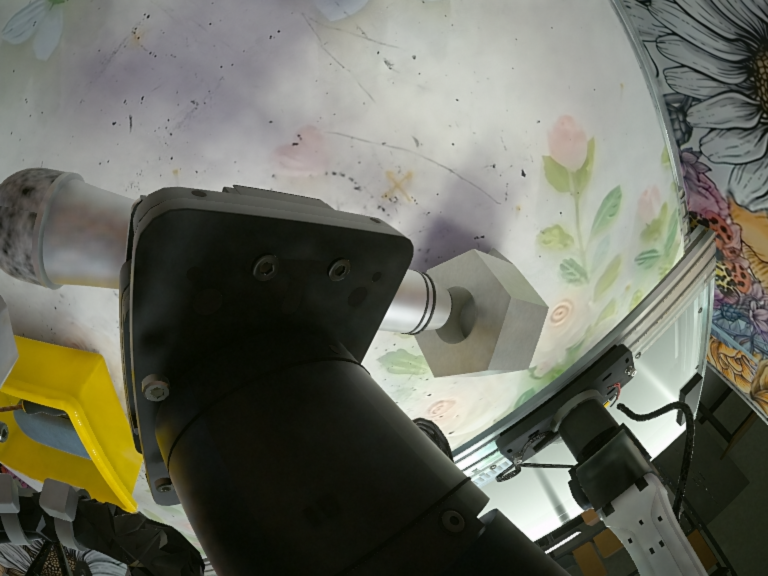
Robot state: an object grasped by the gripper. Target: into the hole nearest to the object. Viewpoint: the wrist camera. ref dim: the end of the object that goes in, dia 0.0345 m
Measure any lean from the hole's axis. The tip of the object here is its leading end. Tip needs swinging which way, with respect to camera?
Away from the camera.
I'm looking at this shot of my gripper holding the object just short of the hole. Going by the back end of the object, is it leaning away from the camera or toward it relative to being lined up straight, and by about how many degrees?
Away from the camera, 6°
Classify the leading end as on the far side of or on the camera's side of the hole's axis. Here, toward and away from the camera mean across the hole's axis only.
camera's side
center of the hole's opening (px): (453, 314)
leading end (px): (438, 307)
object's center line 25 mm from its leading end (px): (402, 300)
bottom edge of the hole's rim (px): (448, 343)
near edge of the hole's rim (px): (475, 318)
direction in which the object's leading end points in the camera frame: [0.86, 0.18, 0.48]
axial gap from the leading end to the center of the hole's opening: 15.5 mm
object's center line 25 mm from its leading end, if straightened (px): (405, 301)
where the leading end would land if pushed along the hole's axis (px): (457, 311)
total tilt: 6°
